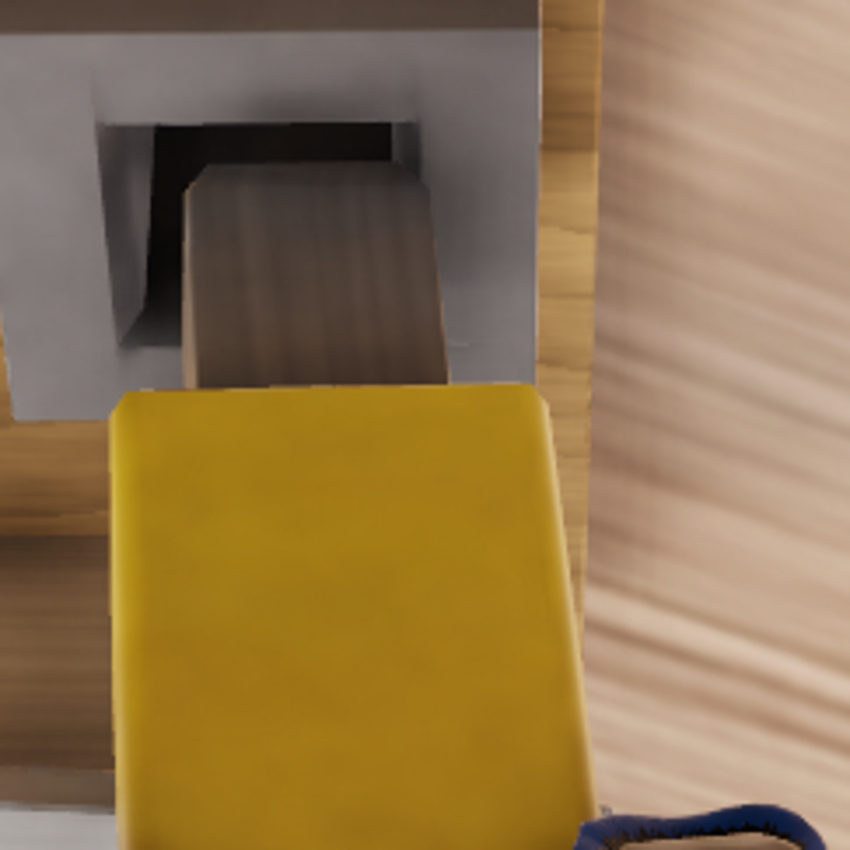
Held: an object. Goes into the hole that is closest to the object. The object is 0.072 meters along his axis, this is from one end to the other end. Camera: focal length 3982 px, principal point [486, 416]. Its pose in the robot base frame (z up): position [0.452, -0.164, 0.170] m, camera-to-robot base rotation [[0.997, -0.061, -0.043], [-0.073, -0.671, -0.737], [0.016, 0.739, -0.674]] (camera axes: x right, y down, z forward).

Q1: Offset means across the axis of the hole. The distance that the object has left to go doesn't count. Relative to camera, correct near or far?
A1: Far

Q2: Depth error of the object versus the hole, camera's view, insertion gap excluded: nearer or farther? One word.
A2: nearer

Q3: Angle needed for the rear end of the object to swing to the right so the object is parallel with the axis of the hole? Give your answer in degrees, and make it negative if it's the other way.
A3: -4

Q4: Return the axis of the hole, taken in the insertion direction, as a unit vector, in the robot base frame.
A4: [0.00, 0.00, -1.00]

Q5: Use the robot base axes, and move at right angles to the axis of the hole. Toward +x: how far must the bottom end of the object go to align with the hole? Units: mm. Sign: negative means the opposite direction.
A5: -2.1

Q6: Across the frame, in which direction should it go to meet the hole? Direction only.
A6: left

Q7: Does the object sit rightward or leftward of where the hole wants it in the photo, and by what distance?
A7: Rightward, 1.8 mm

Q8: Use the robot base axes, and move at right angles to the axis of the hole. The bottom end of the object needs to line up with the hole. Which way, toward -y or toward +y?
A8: -y

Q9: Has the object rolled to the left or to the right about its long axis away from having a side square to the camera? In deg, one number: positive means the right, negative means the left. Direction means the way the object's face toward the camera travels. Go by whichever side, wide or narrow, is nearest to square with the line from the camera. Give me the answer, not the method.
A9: 5

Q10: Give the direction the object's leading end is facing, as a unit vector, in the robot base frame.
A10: [-0.07, 0.02, -1.00]

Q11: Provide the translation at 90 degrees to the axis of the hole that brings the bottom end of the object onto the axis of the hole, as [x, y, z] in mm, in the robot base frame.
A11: [-2.1, -1.9, 0.0]

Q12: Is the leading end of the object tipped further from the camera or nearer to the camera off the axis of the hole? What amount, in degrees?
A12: 1 degree nearer
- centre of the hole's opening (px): [264, 237]
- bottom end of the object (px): [300, 227]
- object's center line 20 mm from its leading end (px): [324, 532]
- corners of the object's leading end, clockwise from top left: [194, 153], [413, 150], [401, 299], [192, 302]
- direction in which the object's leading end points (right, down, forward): [-0.09, -0.75, 0.66]
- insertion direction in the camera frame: [-0.02, -0.74, 0.67]
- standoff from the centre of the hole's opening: 1.4 mm
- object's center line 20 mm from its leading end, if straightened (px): [294, 528]
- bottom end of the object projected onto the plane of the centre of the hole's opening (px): [301, 208]
